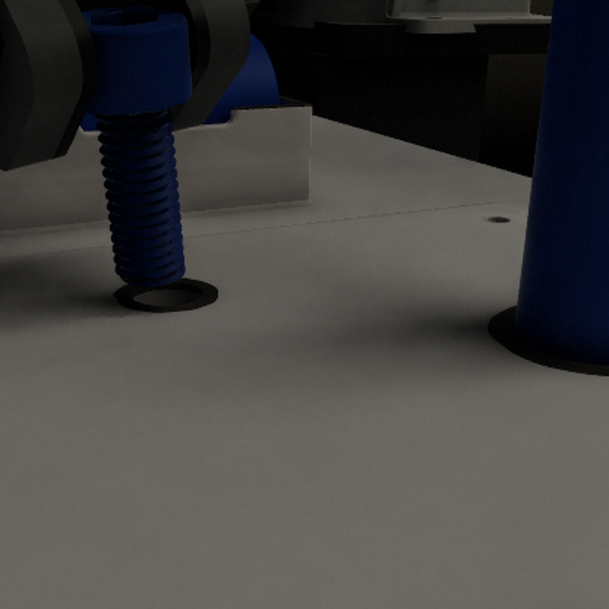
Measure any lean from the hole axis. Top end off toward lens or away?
toward
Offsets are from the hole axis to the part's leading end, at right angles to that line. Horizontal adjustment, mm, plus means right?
2 mm
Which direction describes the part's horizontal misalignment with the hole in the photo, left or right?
Left
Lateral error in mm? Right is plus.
-2 mm
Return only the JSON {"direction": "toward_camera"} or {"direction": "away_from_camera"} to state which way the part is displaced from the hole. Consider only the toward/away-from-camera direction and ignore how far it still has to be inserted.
{"direction": "toward_camera"}
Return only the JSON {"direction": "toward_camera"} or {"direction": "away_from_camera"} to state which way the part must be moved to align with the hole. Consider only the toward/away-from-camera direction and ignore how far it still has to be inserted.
{"direction": "away_from_camera"}
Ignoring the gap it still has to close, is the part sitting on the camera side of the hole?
Yes
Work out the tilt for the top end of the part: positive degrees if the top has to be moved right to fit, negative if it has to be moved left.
+3°
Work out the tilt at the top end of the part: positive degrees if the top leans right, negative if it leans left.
-3°
